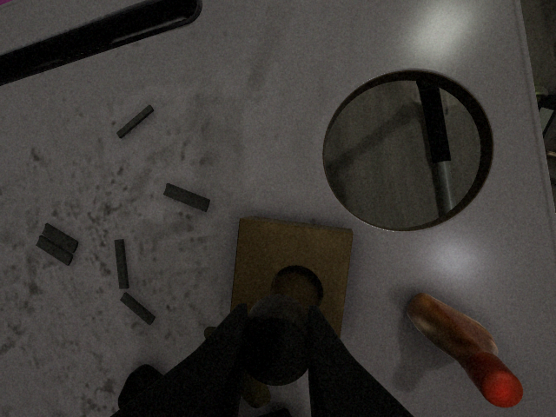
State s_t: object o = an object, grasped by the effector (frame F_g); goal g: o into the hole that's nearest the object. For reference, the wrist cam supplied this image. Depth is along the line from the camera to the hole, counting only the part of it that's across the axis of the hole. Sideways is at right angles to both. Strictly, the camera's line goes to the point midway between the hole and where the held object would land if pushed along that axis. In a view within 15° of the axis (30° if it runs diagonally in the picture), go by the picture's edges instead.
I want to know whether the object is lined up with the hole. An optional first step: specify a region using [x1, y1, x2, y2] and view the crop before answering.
[220, 250, 360, 390]
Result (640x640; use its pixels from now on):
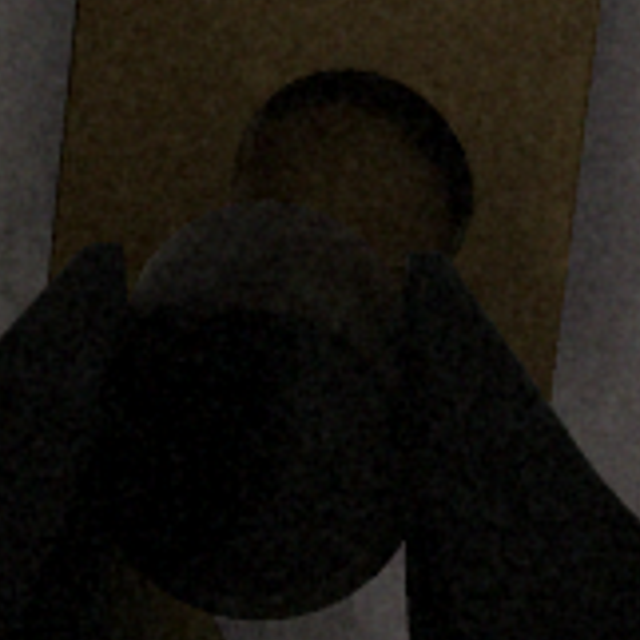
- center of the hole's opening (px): [350, 189]
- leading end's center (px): [266, 339]
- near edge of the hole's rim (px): [401, 82]
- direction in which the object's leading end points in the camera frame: [0.04, -0.02, 1.00]
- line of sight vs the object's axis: 23°
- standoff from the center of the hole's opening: 0.0324 m
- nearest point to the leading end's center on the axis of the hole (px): [293, 312]
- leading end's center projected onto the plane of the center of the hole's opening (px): [329, 211]
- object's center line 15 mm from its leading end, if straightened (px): [224, 427]
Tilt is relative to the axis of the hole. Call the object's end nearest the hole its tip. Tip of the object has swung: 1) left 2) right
1
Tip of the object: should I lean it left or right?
Right.
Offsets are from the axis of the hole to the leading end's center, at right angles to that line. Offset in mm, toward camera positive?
-3.3 mm
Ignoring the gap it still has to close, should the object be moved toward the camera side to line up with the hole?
Yes
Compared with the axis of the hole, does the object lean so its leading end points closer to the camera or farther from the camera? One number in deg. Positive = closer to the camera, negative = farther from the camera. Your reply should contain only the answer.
-5
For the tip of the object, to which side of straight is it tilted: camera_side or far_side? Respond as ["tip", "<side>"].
["tip", "far_side"]
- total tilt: 10°
